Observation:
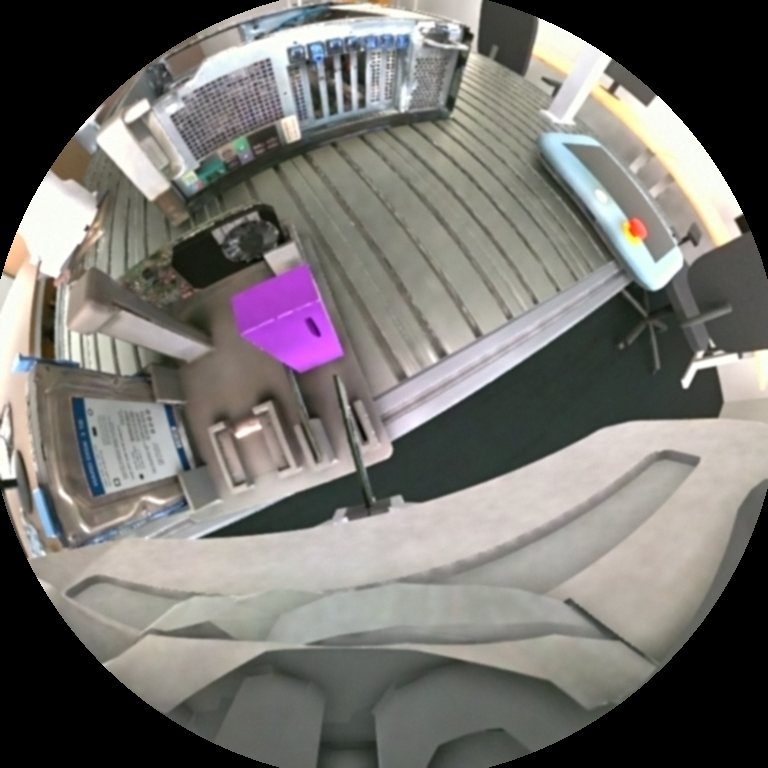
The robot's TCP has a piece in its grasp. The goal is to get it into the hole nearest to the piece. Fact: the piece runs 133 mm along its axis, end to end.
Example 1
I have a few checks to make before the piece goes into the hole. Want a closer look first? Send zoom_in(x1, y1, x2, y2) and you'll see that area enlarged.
zoom_in(210, 260, 500, 550)
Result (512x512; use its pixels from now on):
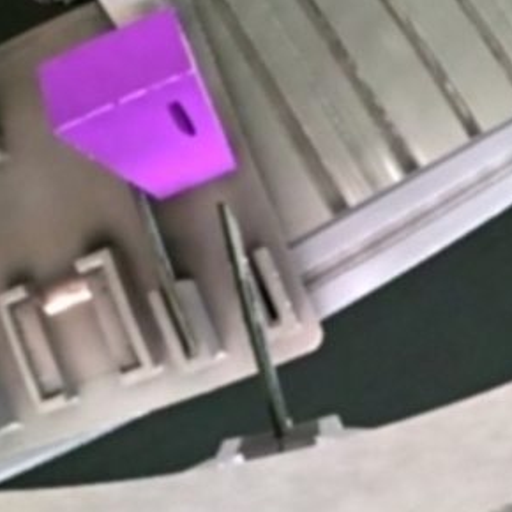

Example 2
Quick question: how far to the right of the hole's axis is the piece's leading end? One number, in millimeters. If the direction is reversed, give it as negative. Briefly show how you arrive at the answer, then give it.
Leading end at [227, 212], hole at [182, 121]
Gap along the axis ≈ 30.7 mm
Pushed straight in, it lands at [190, 114]
Its miss has a component of 9.9 px to the right
Scale that way ≈ 3.41 px/mm
Offset = 9.9 / 3.41 = 2.9 mm
Final answer: 2.9

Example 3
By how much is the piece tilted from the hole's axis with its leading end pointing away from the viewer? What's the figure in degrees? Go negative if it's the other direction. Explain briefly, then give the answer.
If it were straight, the piece would be seen about 81° from end-on
It's seen about 79° from end-on
Its rear end leans 81 - 79 = 2° toward the viewer, so its leading end points away from the viewer
Final answer: 2

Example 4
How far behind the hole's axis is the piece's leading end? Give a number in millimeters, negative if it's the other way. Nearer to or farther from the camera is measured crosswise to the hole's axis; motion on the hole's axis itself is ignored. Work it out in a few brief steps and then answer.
Leading end at [227, 212], hole at [182, 121]
Gap along the axis ≈ 30.7 mm
Pushed straight in, it lands at [190, 114]
Its miss has a component of 3.8 px toward the viewer
Scale that way ≈ 1.22 px/mm
Offset = 3.8 / 1.22 = 3.1 mm
Final answer: -3.1

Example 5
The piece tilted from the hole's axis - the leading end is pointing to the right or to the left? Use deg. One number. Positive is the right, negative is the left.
8

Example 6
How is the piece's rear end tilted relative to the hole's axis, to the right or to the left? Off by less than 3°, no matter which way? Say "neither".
left

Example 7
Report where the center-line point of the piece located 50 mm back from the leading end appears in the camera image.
[272, 388]

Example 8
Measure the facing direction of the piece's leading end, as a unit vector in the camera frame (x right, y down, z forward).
[-0.25, -0.96, 0.13]

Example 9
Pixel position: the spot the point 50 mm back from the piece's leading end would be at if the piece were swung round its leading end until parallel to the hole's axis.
[296, 379]
